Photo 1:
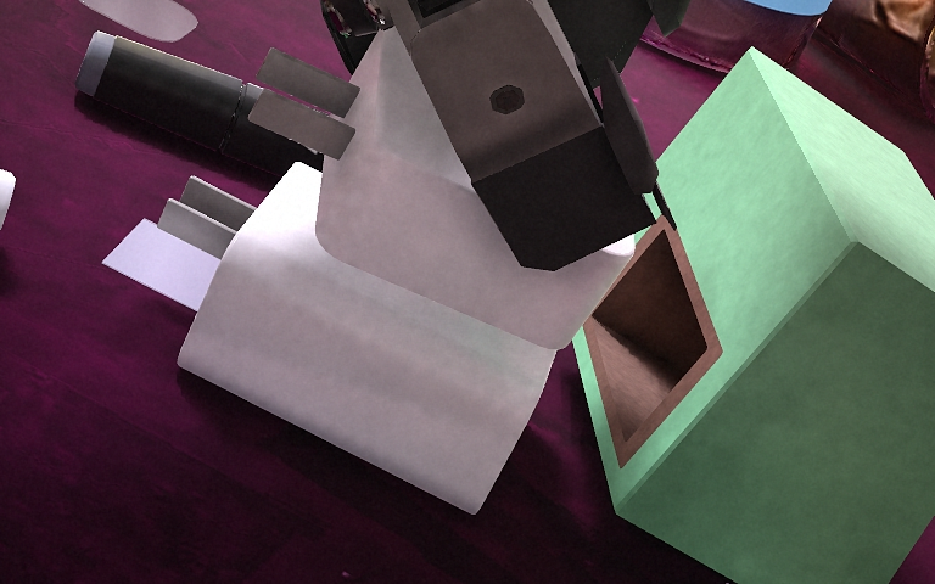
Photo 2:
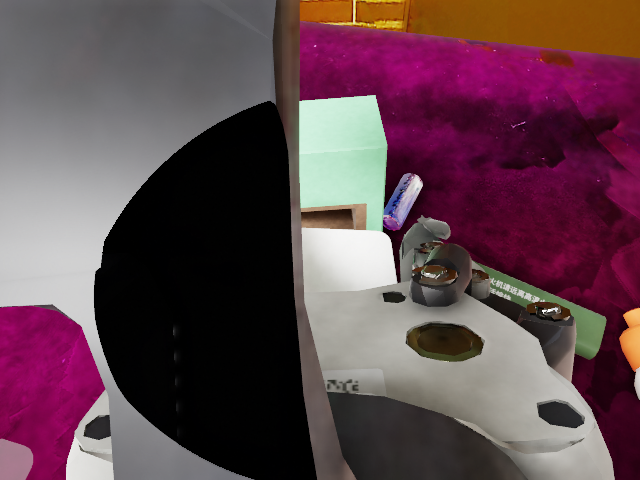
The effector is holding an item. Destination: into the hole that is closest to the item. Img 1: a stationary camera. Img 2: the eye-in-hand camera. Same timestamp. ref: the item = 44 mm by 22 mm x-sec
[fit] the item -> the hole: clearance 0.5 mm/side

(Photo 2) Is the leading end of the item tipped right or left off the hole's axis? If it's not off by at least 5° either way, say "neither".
neither
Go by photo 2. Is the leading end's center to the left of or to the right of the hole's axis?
right
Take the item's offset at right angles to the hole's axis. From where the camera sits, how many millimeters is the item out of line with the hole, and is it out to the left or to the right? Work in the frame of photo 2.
10 mm, to the right
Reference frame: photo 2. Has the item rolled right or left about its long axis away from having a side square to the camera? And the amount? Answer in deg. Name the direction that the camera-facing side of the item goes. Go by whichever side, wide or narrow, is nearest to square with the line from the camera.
right, 10°
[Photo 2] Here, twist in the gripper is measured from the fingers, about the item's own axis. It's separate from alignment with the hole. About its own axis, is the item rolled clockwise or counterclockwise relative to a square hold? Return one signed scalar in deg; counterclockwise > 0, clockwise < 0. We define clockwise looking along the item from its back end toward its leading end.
-11
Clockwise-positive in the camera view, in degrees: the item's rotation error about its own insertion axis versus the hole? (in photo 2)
10°
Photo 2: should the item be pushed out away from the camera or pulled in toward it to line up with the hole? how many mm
pushed out away from the camera, 14 mm
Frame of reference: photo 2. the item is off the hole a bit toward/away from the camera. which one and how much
toward, 14 mm
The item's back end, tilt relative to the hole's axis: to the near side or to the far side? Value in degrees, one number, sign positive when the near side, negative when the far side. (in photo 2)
-8
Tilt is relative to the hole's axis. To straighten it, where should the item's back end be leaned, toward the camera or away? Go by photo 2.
It should be leaned toward the camera.
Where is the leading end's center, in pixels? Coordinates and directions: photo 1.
[598, 235]
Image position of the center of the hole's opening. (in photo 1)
[645, 330]
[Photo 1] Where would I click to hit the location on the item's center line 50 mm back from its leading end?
[333, 116]
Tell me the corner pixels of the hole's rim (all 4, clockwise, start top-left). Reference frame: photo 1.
[664, 227], [708, 348], [625, 443], [590, 315]
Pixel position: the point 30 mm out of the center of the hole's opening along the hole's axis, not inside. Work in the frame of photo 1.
[513, 249]
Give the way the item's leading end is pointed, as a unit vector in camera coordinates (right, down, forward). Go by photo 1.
[0.88, 0.38, 0.28]
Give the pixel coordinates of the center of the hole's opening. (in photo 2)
[309, 228]
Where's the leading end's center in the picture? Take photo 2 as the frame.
[332, 243]
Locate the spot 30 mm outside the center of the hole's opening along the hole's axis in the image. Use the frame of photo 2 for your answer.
[310, 277]
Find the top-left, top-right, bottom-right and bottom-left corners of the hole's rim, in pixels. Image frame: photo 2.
[258, 215], [355, 208], [355, 241], [266, 248]
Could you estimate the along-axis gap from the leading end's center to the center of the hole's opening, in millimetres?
24 mm
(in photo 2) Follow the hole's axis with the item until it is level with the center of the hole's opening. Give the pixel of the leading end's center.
[329, 205]
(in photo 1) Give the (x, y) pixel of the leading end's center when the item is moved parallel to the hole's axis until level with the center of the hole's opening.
[705, 302]
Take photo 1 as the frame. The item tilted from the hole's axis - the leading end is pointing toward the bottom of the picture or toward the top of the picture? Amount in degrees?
up, 8°
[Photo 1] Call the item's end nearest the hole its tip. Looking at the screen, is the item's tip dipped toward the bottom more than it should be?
No
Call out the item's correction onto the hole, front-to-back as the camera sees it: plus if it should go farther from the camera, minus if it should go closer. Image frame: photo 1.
+15 mm
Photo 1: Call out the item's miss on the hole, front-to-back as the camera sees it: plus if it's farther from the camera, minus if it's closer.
-15 mm
